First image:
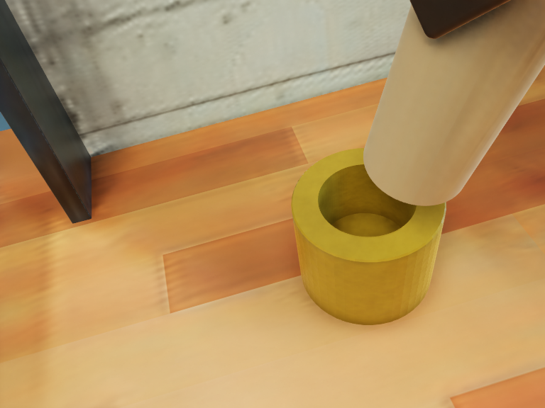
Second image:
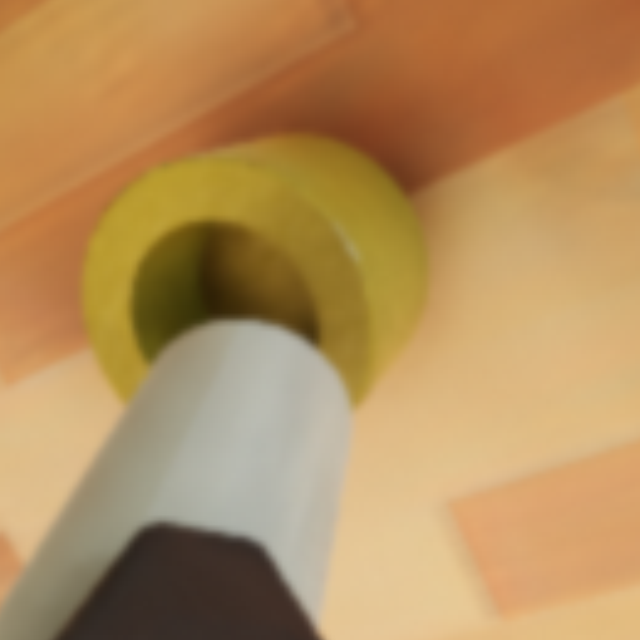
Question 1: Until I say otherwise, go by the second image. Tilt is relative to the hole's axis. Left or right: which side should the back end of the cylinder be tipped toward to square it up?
Left
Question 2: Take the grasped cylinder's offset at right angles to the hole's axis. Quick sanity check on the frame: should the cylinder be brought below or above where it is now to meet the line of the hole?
Above
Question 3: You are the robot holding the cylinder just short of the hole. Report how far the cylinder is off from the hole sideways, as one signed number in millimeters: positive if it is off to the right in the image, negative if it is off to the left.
+13 mm
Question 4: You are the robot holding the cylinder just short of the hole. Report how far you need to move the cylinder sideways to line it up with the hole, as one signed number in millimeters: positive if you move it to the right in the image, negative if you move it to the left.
-13 mm
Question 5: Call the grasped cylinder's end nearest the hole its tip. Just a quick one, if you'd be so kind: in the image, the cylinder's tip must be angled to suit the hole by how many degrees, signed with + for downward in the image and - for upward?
+6°
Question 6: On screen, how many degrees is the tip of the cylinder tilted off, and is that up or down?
6°, up
